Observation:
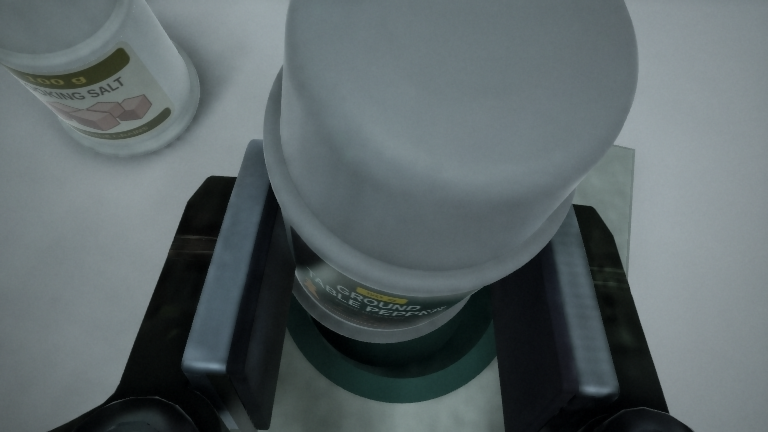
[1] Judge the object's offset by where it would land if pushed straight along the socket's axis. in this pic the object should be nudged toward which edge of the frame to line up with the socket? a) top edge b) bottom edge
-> b

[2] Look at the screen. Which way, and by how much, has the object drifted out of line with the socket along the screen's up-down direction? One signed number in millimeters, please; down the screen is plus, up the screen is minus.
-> -6 mm

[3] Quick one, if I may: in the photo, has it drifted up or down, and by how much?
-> Up, 6 mm

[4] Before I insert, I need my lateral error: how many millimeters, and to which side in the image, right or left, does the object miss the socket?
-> 6 mm, left

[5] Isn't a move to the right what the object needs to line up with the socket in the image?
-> Yes

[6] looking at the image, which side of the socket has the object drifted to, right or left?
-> left

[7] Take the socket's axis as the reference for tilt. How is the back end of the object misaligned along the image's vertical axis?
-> Tilted up
